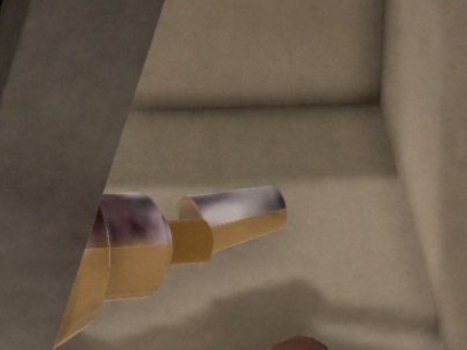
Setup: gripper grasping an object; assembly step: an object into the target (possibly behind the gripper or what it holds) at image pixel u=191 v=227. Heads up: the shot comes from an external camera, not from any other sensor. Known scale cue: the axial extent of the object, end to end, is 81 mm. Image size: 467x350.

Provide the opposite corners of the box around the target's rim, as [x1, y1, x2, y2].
[179, 201, 203, 252]
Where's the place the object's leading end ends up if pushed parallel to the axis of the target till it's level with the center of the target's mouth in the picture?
[206, 239]
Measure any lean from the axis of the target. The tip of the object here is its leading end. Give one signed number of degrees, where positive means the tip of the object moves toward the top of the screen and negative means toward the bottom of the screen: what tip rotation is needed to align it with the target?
8
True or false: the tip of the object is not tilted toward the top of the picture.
True
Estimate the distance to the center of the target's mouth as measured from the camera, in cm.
43.9 cm
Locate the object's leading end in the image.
[201, 240]
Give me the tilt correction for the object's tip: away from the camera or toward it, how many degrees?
Toward the camera, 6°
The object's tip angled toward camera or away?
away
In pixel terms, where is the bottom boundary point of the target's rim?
[197, 252]
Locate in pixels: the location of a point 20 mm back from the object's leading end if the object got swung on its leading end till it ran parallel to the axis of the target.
[94, 266]
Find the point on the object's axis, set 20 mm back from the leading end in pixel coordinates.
[96, 248]
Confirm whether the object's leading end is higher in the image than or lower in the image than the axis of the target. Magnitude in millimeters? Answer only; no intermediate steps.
lower, 2.6 mm
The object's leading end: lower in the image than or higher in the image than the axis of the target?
lower
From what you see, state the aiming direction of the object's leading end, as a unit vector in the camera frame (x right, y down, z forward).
[0.86, -0.05, 0.51]
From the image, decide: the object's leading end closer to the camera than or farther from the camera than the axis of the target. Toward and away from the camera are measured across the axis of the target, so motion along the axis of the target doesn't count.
closer
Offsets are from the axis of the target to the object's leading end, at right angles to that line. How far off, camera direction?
4.4 mm too close to the camera.
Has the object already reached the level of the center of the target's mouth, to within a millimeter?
yes
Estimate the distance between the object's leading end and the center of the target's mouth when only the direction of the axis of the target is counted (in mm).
0.8 mm
